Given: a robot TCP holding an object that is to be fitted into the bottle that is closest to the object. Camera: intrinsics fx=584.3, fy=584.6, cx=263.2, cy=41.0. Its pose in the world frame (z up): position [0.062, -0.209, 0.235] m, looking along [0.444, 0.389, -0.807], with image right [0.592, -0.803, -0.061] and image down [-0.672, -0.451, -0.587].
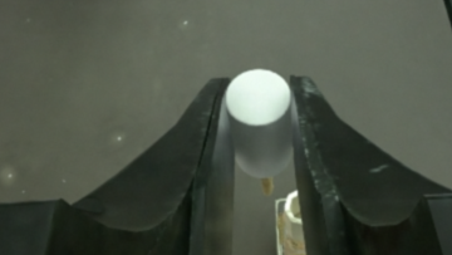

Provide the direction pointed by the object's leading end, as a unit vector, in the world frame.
[-0.02, 0.00, -1.00]

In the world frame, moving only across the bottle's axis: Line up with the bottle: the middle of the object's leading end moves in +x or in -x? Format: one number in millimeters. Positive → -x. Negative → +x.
-3.1

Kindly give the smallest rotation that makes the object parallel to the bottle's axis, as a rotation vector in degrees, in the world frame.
[0, -1, 0]

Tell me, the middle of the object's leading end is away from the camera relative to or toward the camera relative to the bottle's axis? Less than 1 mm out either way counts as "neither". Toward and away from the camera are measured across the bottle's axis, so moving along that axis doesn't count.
Away

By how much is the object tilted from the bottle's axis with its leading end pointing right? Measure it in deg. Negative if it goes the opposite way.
-1

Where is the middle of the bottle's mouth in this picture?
[302, 206]

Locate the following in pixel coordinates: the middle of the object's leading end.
[268, 191]

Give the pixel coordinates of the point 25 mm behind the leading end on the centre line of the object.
[264, 155]

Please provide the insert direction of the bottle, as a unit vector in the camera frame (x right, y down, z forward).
[0.06, 0.59, 0.81]

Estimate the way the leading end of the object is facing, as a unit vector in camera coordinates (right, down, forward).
[0.05, 0.60, 0.80]

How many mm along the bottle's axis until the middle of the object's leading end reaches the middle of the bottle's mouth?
2.8 mm

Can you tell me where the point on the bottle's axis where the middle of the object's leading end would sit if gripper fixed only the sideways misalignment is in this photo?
[302, 203]

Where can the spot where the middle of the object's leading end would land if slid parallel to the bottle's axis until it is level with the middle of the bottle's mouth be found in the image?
[268, 195]

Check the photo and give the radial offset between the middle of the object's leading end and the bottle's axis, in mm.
10.9
